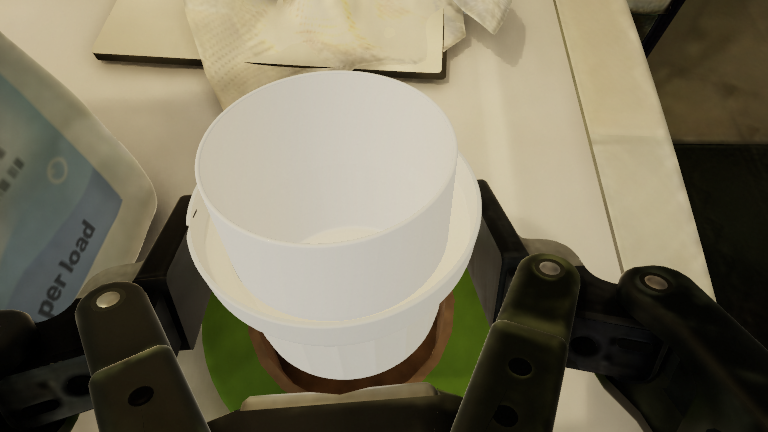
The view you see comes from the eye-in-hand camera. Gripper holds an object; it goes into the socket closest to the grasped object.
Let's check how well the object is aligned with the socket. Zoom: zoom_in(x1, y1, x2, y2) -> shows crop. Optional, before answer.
zoom_in(120, 2, 550, 432)
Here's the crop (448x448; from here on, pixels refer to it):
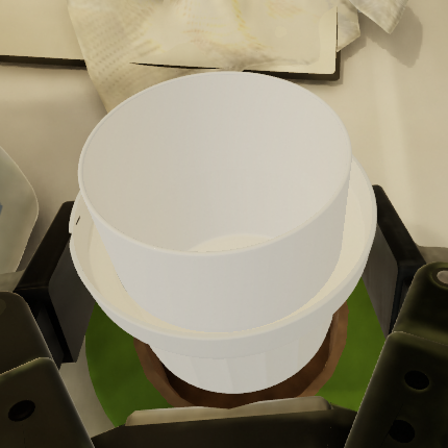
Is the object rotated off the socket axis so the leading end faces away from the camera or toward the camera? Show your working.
If it were straight, the object would be seen about 19° from end-on
It's seen about 31° from end-on
Its top leans 31 - 19 = 12° away from the camera, so its leading end points toward the camera
So: toward
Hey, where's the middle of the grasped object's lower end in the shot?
(239, 305)
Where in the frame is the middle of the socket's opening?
(240, 311)
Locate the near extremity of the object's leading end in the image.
(256, 393)
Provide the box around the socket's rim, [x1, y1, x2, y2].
[142, 224, 337, 415]
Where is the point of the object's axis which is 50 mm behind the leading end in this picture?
(223, 196)
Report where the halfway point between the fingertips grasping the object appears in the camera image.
(227, 209)
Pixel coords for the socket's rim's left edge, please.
(142, 331)
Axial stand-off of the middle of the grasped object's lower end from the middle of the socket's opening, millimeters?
6.0 mm
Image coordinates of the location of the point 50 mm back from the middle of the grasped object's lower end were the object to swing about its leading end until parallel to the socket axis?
(226, 234)
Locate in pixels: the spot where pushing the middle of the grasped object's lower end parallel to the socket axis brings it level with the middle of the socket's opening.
(240, 311)
